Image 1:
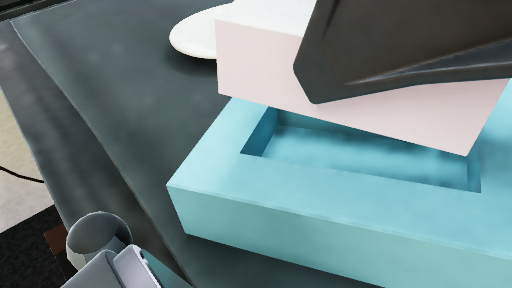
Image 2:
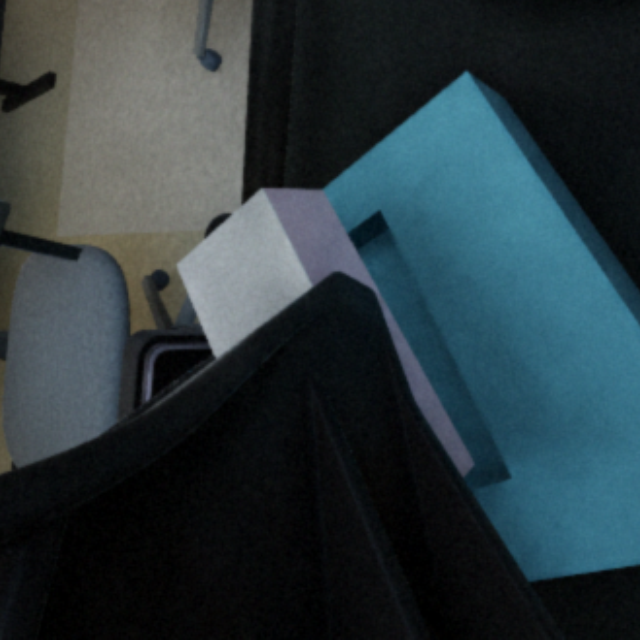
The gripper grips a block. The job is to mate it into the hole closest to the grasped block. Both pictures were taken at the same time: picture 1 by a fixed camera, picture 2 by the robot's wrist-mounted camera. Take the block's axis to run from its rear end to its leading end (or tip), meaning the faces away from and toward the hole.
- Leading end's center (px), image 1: (344, 90)
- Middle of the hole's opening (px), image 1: (357, 134)
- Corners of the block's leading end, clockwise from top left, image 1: (259, 43), (464, 86), (466, 157), (218, 93)
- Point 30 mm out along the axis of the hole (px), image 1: (361, 51)
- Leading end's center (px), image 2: (338, 343)
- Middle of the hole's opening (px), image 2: (383, 355)
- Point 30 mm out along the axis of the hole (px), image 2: (310, 366)
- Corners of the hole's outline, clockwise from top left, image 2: (295, 270), (380, 209), (512, 478), (387, 514)
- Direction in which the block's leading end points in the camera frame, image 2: [0.63, -0.03, 0.78]
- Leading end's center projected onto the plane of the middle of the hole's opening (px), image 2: (376, 339)
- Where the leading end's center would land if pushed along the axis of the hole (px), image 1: (343, 132)

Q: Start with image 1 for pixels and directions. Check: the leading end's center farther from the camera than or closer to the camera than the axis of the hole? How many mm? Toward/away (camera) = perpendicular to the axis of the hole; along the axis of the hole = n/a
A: Farther, 1 mm

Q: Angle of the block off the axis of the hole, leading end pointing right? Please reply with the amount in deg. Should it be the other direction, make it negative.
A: -9

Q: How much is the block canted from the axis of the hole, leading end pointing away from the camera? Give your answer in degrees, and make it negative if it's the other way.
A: 1

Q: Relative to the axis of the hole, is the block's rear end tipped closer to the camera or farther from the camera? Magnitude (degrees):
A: Closer, 1 degree

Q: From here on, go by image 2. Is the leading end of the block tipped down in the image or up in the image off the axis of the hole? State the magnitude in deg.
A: Up, 9 degrees

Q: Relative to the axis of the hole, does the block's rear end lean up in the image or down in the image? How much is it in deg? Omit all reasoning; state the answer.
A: Down, 9 degrees
